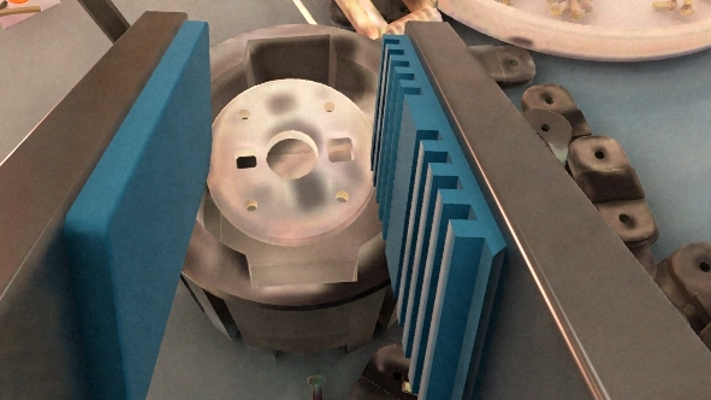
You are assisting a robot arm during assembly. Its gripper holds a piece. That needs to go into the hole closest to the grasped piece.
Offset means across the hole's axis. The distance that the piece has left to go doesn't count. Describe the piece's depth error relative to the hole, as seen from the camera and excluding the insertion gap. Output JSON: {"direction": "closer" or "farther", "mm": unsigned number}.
{"direction": "closer", "mm": 4}
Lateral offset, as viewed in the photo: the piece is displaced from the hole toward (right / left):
Left
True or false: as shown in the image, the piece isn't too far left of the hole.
False
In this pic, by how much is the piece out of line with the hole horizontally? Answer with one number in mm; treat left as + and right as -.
+1 mm
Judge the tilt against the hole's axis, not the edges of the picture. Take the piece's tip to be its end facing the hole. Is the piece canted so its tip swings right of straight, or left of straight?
Left
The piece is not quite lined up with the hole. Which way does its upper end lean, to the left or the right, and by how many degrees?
To the right, 3°
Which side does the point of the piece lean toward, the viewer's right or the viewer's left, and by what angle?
The viewer's left, 3°
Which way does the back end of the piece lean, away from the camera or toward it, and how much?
Toward the camera, 6 degrees.
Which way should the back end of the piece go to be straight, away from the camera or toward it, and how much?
Away from the camera, 6 degrees.
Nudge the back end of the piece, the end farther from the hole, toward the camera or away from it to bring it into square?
Away from it
